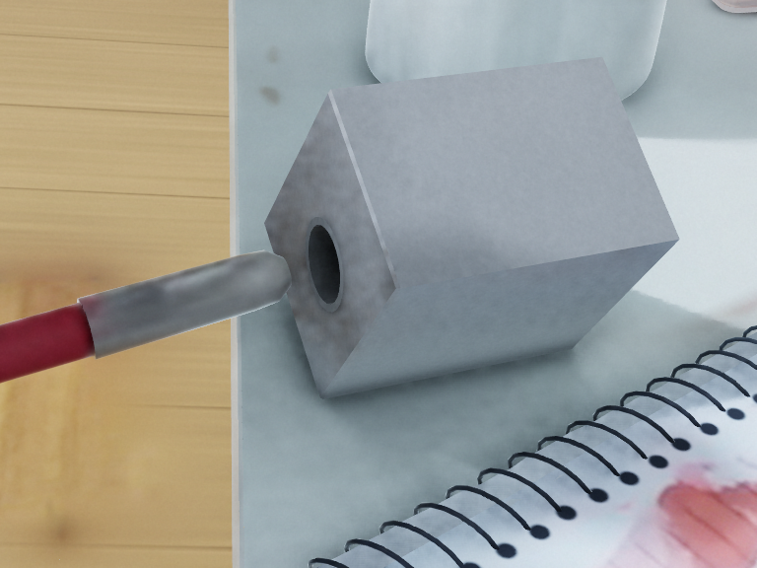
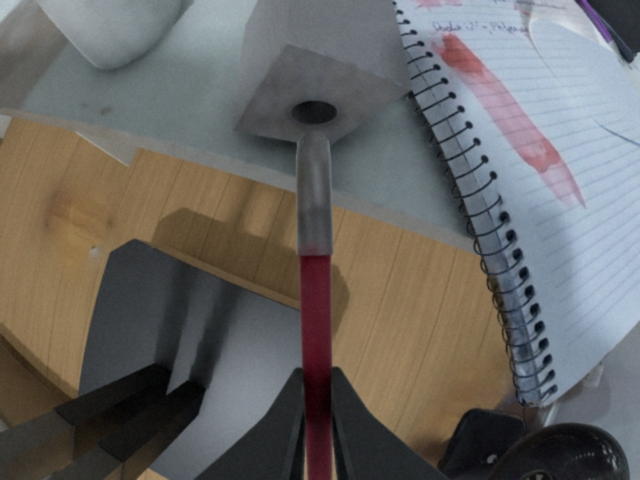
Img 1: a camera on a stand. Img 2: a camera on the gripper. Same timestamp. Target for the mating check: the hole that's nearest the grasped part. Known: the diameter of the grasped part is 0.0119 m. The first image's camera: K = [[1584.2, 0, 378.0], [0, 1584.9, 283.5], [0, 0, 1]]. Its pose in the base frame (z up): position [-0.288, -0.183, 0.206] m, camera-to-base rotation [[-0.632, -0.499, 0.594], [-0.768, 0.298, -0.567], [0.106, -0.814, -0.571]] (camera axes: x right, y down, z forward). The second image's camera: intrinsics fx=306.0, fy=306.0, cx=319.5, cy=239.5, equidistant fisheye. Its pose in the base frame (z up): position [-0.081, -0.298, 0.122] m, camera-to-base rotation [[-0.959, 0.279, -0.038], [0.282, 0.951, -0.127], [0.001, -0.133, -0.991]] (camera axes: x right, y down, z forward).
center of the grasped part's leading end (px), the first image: [288, 270]
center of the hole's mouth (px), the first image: [323, 264]
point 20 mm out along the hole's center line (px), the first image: [227, 280]
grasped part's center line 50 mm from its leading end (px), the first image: [37, 343]
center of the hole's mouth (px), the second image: [314, 113]
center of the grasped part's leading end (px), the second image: [313, 132]
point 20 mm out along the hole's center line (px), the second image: [314, 166]
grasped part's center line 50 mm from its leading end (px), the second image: [315, 283]
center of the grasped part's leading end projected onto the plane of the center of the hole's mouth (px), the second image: [312, 113]
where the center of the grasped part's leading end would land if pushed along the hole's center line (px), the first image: [322, 265]

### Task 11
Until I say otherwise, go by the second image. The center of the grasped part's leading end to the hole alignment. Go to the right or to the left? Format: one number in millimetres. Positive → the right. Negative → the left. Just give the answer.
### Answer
0

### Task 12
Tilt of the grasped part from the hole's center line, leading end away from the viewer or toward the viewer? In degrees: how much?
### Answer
toward, 8°

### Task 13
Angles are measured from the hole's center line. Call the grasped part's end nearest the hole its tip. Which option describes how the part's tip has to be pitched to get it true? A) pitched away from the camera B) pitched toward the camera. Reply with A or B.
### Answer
A
